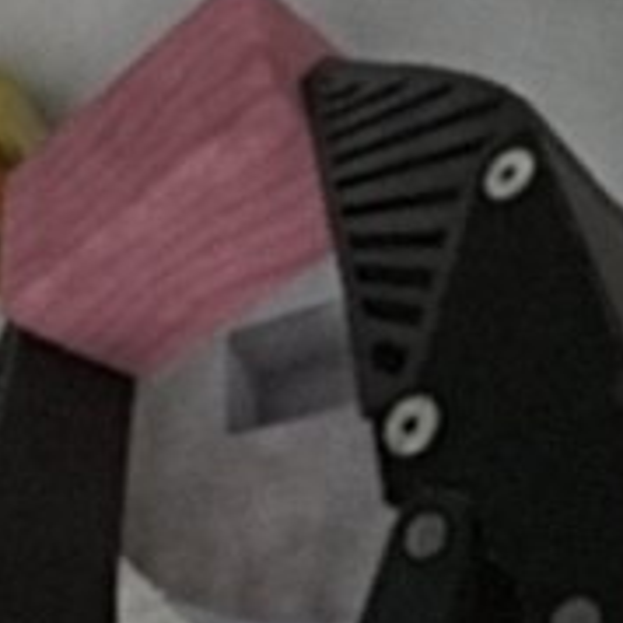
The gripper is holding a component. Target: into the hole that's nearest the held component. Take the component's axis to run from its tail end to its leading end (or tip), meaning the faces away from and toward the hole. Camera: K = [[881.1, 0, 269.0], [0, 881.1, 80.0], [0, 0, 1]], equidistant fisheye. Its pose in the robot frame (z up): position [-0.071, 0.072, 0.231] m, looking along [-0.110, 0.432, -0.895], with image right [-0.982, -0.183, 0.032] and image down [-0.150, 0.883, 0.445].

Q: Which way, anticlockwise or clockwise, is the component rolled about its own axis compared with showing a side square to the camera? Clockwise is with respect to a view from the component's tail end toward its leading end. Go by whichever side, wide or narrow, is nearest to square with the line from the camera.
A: Clockwise
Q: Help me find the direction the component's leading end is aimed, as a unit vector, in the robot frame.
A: [-0.78, 0.57, -0.25]
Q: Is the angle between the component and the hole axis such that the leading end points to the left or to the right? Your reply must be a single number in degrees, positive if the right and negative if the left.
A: 24
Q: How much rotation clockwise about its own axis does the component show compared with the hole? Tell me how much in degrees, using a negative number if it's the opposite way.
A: 0
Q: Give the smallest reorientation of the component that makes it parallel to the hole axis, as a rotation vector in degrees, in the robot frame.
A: [13, 8, -21]
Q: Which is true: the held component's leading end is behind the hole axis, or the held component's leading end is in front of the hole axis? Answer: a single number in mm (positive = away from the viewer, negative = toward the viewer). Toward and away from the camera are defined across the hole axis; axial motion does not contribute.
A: -14.7
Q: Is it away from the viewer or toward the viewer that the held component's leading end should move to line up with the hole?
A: Away
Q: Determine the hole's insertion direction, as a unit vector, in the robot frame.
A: [-0.53, 0.85, 0.00]
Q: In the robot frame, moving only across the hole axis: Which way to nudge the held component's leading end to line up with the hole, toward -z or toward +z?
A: -z
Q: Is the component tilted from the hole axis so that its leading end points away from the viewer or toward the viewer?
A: Away
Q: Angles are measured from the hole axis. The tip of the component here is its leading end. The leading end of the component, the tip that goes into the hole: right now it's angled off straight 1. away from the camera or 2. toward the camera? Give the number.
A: 1
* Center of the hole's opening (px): [357, 342]
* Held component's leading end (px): [253, 229]
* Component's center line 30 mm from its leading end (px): [131, 154]
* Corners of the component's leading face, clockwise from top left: [131, 248], [365, 68], [418, 201], [142, 384]
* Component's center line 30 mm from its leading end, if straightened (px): [186, 95]
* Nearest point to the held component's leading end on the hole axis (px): [277, 172]
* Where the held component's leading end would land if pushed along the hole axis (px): [341, 400]
